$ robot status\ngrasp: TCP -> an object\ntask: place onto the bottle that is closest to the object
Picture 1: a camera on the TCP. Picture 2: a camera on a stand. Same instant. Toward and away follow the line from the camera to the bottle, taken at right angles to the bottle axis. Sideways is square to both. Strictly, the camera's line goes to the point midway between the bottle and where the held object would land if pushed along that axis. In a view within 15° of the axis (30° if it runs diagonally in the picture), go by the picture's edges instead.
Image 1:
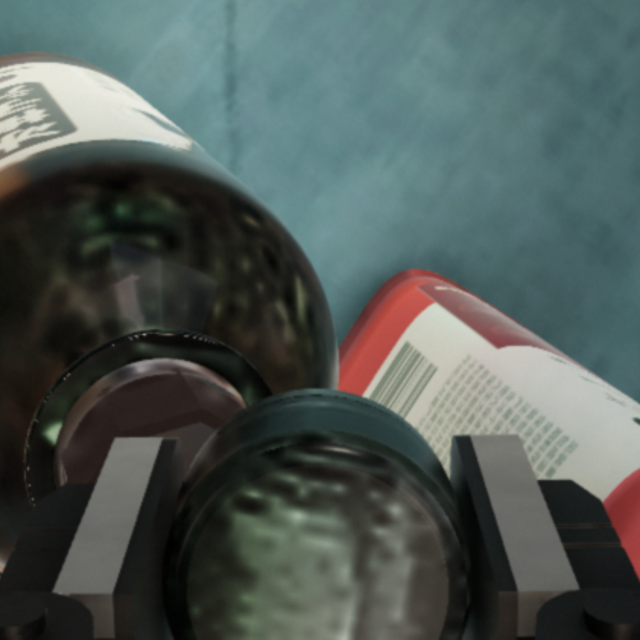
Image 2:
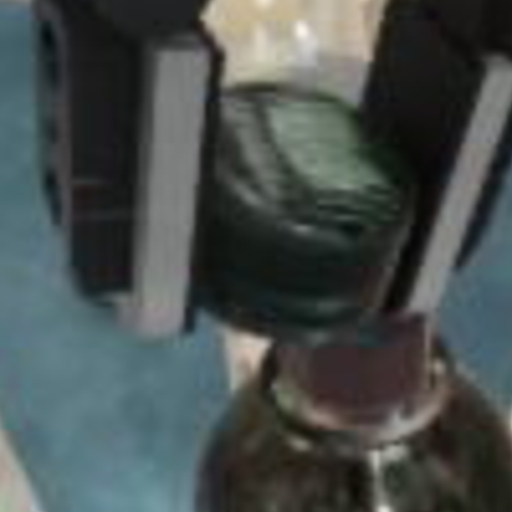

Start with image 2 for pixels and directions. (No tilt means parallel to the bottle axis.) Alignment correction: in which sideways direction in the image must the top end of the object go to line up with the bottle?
Left
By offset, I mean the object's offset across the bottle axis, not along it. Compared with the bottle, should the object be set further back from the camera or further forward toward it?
Further back
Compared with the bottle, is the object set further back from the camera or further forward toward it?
Further forward
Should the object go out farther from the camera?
Yes
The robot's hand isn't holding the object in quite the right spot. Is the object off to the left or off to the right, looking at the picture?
It's off to the left.
